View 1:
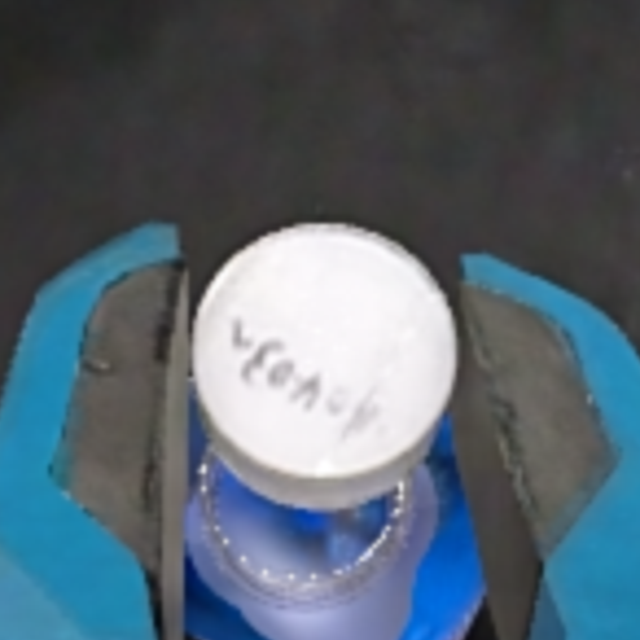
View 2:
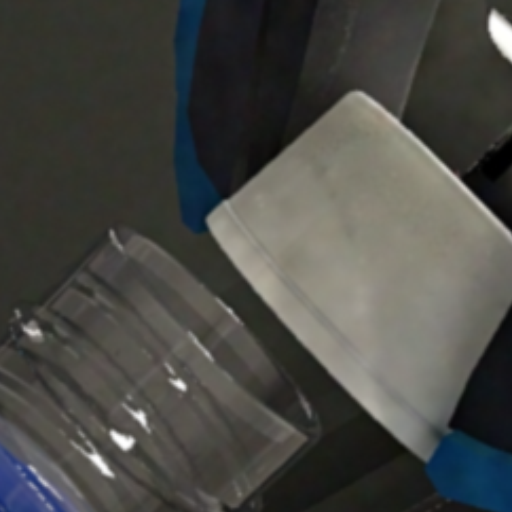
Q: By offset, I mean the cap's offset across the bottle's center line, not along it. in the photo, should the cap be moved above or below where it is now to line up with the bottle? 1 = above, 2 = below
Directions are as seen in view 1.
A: 2

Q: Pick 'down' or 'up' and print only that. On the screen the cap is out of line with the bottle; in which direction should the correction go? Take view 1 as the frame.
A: down

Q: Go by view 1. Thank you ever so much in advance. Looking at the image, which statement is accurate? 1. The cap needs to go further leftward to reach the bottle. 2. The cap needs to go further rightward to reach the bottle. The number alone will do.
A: 1

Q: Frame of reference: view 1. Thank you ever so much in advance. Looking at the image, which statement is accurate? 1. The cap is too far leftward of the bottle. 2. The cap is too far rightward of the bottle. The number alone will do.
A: 2
